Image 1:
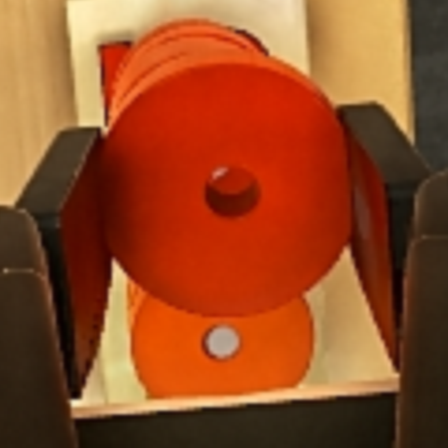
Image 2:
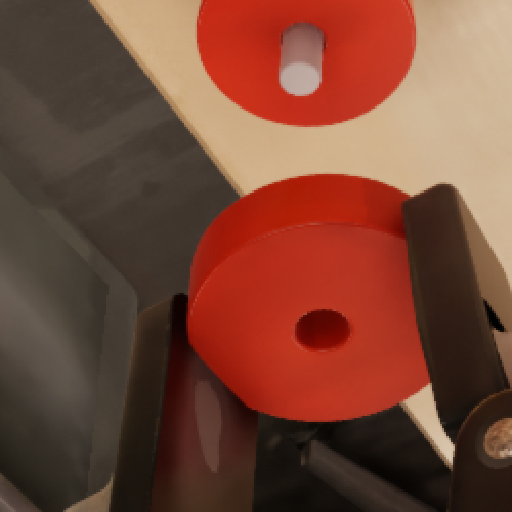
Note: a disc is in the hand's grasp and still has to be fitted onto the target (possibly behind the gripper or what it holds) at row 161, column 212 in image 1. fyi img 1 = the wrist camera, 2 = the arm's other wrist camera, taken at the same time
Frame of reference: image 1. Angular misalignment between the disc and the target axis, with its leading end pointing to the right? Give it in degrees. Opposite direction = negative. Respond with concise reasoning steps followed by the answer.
Leading end at [226, 169]
10 mm back along its center line: [227, 193]
If it were straight, that would be at [232, 192]
The difference has a component of 5.7 px to the left
At about 7.26 px/mm, that's 5.7 / 7.26 = 0.8 mm
Its tail end leans asin(0.8 / 10) = 5° that way, so its leading end points to the right
Answer: 5
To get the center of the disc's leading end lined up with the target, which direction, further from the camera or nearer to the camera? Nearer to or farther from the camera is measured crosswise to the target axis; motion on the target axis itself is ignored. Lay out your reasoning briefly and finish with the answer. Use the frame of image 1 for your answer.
Image 1: leading end at [226, 169], target at [212, 161]
Image 2: leading end at [323, 276], target at [299, 80]
Let g be the gap along the axis, d the offset away from image 1's camera, and s the offset to the right in image 1
s ≈ 1.8 mm
In image 1 it looks 1.7 mm out along the axis: 0.31 g + 0.95 d - 0.01 s = 1.7
In image 2 it looks 27.2 mm out along the axis: 0.59 g - 0.59 d + 0.55 s = 27.2
Solving: g = 34.9 mm, d = -9.6 mm
Answer: Further
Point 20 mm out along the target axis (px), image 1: [222, 197]
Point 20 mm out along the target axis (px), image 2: [294, 160]
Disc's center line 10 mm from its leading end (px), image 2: [326, 328]
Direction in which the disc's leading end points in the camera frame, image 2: [-0.06, -0.54, 0.84]
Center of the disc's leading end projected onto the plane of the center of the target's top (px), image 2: [328, 121]
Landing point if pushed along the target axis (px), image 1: [208, 110]
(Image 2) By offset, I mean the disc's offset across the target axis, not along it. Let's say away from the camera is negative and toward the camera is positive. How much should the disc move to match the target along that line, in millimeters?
+8.2 mm
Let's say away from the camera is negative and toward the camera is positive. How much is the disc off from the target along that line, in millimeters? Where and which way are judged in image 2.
-8.2 mm
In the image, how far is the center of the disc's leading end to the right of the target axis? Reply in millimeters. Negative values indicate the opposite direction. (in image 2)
5.0
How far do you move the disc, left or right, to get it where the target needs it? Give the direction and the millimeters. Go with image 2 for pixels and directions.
5.0 mm left
